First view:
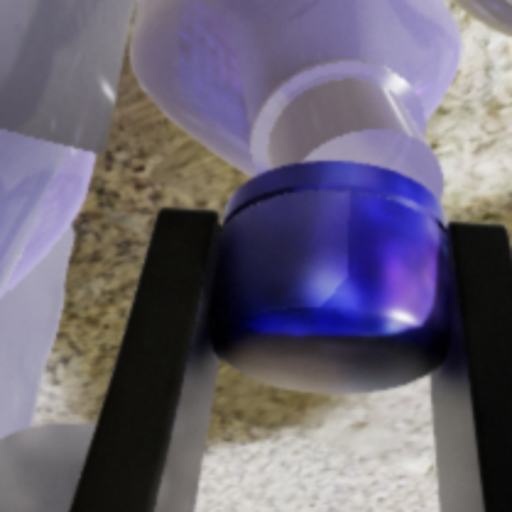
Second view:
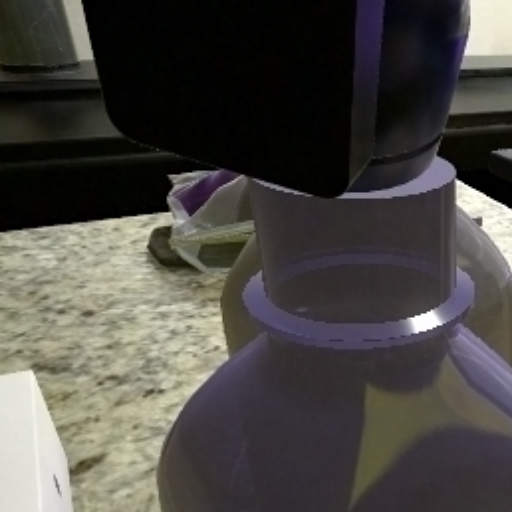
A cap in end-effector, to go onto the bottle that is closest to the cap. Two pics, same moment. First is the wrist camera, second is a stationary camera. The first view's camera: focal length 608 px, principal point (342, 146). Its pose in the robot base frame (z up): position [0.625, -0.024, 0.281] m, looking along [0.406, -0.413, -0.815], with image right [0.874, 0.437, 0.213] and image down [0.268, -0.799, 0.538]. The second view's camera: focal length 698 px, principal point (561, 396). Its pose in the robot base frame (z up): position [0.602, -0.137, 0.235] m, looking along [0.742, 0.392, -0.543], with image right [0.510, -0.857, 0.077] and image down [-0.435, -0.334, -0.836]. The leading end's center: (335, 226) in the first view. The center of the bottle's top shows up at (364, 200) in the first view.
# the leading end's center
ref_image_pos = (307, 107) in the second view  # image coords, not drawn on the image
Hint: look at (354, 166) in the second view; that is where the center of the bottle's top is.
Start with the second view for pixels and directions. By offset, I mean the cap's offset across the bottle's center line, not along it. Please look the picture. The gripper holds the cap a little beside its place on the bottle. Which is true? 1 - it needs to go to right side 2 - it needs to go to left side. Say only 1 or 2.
1
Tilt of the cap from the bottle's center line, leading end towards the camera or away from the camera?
Away
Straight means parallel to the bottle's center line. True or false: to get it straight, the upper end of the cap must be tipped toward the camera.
False
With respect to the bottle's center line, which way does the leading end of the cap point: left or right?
Left
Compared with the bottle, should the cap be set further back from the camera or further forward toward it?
Further back
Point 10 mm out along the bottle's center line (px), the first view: (381, 243)
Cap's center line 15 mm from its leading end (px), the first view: (331, 330)
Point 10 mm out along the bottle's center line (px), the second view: (347, 83)
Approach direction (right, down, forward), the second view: [-0.08, 0.84, 0.54]
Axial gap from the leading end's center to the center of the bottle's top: 8 mm
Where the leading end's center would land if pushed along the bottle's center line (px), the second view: (315, 177)
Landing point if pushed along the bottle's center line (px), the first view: (324, 191)
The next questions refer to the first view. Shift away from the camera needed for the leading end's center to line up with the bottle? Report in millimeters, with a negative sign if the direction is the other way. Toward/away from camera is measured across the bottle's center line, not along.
4
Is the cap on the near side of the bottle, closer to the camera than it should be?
Yes
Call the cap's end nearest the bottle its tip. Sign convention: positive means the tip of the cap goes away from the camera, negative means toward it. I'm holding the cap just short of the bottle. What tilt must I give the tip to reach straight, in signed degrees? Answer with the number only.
15
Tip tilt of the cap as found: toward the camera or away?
As found, the tip is tilted 15° toward the camera.
